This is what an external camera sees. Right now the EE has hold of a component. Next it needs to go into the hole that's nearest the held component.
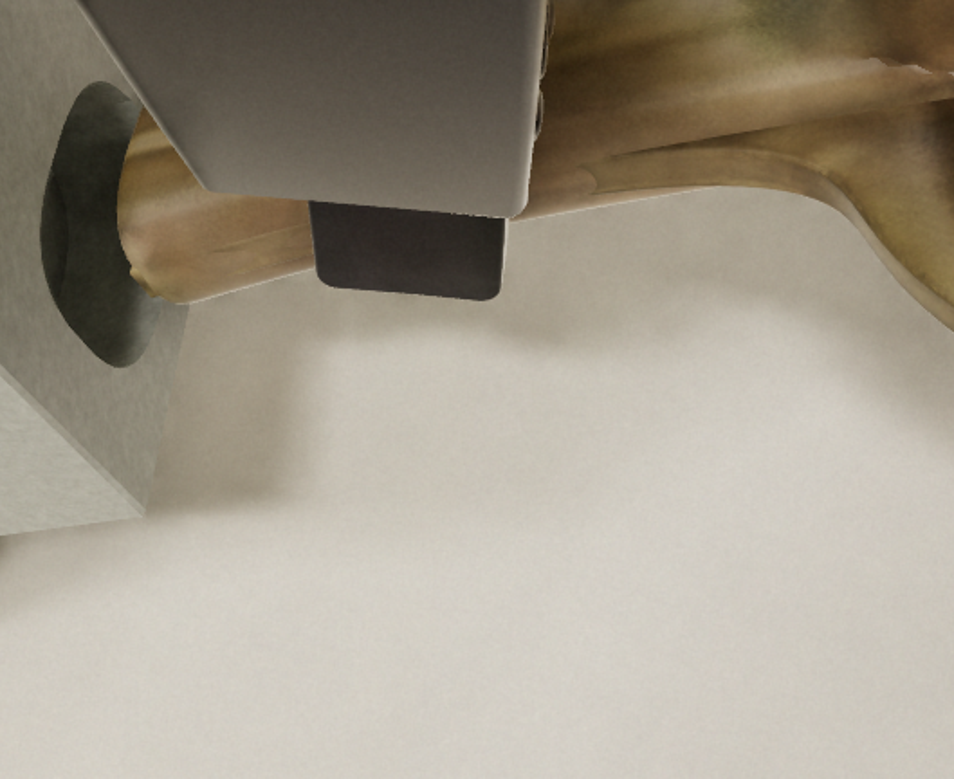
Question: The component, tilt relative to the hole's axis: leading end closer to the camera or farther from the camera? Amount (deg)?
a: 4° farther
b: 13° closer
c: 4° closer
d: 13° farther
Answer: a

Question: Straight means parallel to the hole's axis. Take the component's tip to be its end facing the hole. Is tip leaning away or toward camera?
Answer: away

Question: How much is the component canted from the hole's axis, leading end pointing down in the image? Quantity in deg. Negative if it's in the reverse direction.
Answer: 0

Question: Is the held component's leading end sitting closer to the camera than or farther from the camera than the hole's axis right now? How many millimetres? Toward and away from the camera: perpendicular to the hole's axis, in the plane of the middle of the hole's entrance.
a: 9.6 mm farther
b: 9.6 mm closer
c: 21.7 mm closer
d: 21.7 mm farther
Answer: a

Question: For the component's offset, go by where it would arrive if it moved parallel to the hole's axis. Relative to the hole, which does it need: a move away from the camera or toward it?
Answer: toward

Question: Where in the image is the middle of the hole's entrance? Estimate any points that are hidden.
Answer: [114, 221]

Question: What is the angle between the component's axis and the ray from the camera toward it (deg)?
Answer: 58°

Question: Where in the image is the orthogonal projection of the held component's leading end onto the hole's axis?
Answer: [136, 216]

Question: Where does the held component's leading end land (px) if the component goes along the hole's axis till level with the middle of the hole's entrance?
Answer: [145, 194]

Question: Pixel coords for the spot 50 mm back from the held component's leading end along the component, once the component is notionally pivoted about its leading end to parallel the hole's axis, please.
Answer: [531, 108]
